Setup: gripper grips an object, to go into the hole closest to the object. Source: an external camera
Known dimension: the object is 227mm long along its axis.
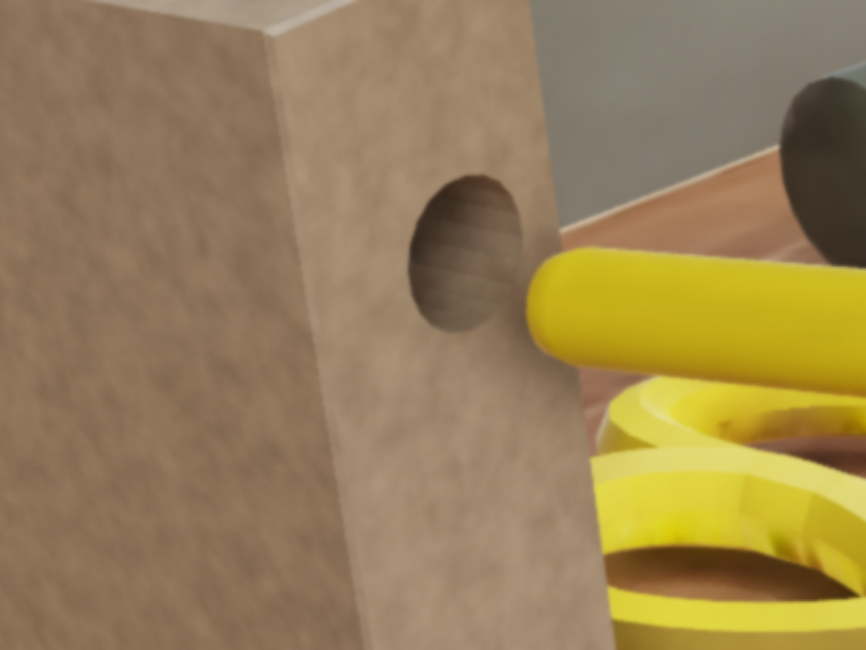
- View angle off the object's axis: 48.3°
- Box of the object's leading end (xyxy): [515, 250, 586, 357]
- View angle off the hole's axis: 47.8°
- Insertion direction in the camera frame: [-0.75, -0.19, 0.63]
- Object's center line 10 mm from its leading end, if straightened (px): [664, 329]
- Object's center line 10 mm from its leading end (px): [665, 315]
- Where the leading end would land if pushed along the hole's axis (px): [463, 284]
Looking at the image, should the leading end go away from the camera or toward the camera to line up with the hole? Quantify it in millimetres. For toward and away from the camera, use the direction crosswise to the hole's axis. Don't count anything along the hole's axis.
Toward, 0.4 mm
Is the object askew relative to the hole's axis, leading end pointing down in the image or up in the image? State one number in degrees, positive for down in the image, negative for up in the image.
+5.3
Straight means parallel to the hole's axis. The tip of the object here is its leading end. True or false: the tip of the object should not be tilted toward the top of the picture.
False
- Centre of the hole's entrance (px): [466, 253]
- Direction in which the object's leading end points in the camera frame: [-0.76, -0.10, 0.65]
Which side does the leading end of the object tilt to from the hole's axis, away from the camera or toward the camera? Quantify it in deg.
Away, 1.0°
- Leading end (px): [551, 304]
